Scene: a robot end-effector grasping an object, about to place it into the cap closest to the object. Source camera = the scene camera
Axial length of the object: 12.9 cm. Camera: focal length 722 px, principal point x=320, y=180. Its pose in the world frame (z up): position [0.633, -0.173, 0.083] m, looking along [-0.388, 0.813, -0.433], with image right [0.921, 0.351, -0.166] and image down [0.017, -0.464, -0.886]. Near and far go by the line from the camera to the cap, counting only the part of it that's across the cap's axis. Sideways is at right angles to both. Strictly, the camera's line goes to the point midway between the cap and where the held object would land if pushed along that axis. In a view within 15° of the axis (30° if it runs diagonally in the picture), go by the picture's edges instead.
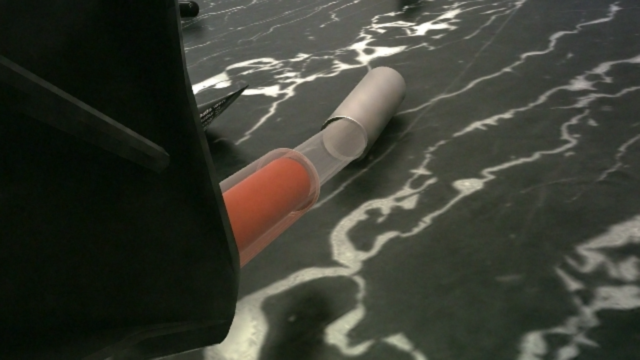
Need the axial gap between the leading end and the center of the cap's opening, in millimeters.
3.5
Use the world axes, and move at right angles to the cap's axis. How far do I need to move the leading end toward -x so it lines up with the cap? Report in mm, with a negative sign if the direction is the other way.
2.9
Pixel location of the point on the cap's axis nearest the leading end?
x=339, y=146
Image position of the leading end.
x=348, y=137
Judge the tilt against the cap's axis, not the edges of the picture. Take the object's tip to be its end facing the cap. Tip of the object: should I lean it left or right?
Left.
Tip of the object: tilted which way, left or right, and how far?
7.1° to the right
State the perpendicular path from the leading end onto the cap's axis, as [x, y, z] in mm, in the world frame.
[-2.9, 0.0, -2.5]
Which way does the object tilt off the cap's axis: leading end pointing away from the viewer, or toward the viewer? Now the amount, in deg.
6.5 deg away
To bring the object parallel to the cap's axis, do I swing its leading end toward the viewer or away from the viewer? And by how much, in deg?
6.5 deg toward
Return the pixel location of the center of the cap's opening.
x=343, y=140
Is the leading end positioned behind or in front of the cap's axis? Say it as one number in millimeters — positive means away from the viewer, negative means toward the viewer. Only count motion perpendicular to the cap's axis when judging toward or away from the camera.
-3.8
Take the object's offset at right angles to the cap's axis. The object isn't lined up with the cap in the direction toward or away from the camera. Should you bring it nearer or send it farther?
Farther
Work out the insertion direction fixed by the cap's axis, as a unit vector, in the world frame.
[0.00, 1.00, 0.00]
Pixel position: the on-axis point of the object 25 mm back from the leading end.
x=309, y=166
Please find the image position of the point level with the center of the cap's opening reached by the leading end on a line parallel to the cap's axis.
x=352, y=132
